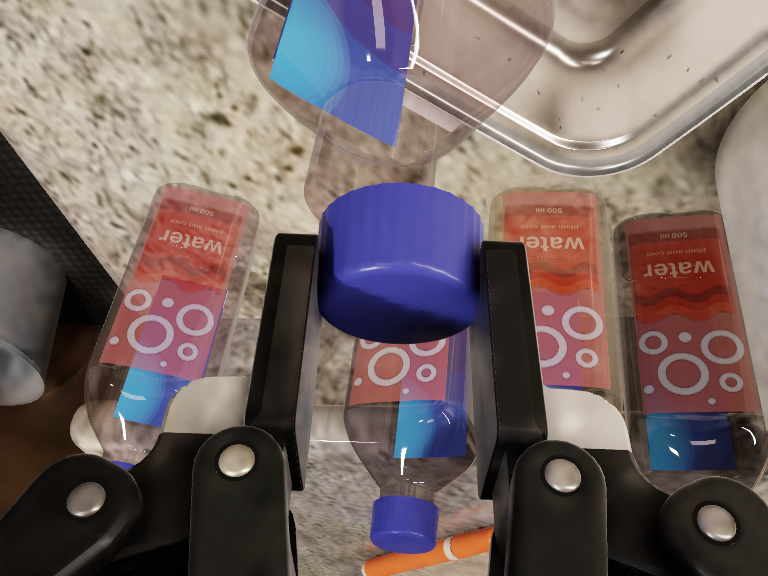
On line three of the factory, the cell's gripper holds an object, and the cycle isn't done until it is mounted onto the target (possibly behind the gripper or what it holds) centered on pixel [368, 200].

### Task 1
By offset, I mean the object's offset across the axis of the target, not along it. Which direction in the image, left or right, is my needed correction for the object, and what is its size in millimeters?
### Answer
Left, 7 mm

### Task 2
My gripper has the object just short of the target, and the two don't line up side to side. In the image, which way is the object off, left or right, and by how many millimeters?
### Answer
Right, 7 mm

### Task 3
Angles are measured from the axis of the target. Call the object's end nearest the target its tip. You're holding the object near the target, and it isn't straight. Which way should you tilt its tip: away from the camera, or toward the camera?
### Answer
away

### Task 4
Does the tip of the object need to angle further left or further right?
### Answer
Further right

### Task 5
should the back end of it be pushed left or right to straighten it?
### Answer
left

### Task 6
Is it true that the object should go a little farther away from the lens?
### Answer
Yes

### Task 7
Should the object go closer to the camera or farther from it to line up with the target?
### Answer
Farther
